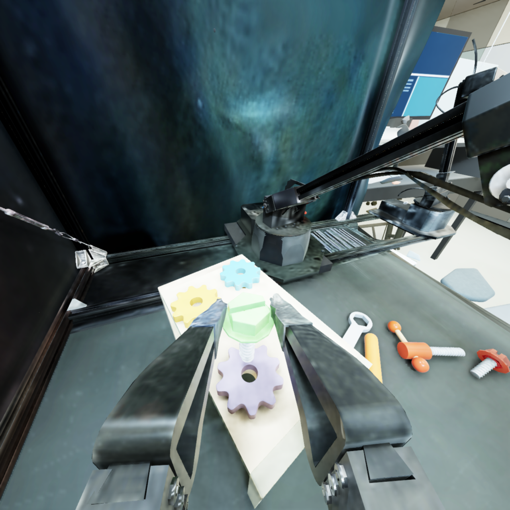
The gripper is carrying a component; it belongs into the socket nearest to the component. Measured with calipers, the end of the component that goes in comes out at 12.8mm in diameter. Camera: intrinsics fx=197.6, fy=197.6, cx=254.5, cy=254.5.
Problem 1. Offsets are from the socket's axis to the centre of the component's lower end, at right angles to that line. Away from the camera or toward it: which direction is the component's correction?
Toward the camera.
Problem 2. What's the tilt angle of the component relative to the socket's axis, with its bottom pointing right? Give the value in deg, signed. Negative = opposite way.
-1
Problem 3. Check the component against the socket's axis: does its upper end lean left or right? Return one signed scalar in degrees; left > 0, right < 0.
-1
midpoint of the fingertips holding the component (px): (248, 300)
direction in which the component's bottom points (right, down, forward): [-0.05, 0.81, 0.58]
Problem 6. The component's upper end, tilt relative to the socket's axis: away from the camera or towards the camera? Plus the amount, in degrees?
0°
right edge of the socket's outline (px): (257, 373)
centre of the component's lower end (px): (247, 355)
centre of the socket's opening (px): (249, 373)
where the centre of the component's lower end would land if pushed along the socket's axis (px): (247, 361)
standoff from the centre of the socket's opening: 9.1 mm
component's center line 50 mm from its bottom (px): (249, 316)
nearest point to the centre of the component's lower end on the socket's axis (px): (249, 367)
